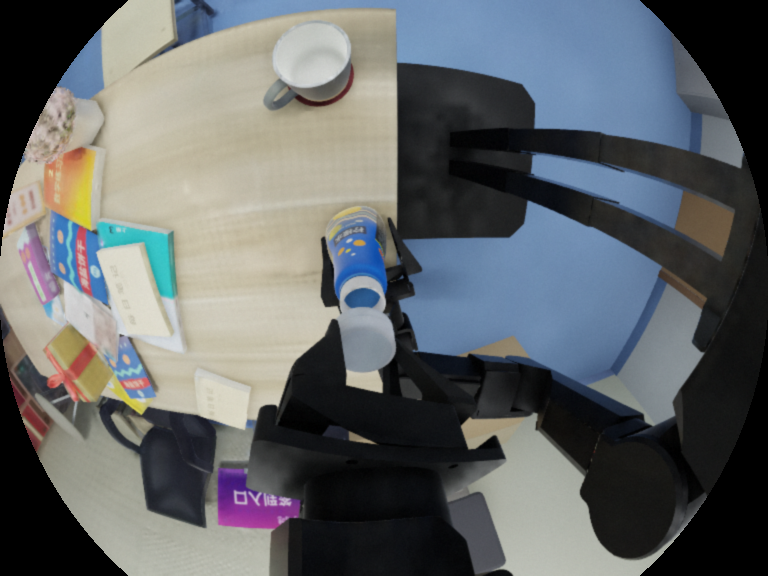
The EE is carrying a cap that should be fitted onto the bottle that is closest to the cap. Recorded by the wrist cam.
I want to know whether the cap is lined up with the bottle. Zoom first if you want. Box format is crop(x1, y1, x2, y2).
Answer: crop(310, 270, 420, 380)
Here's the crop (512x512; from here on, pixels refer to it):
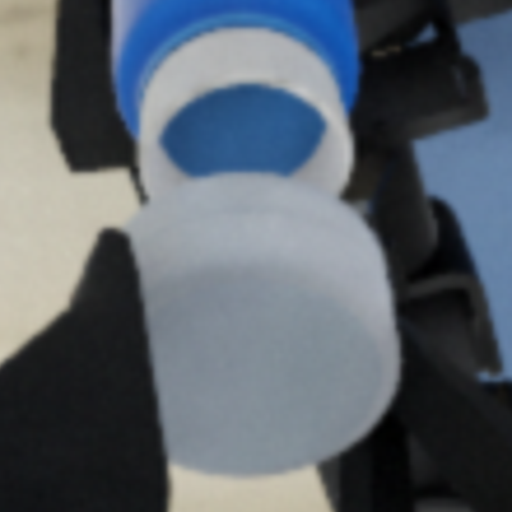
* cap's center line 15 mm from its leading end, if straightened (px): (250, 355)
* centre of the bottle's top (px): (246, 164)
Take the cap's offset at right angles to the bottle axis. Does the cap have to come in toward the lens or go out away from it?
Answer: in
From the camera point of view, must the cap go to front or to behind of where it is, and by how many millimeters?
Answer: To front, 2.2 mm
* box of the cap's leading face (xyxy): [101, 169, 383, 388]
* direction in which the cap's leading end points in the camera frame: [-0.11, -0.50, 0.86]
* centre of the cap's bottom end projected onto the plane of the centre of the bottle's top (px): (233, 177)
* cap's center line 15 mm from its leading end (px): (248, 356)
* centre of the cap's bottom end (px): (243, 286)
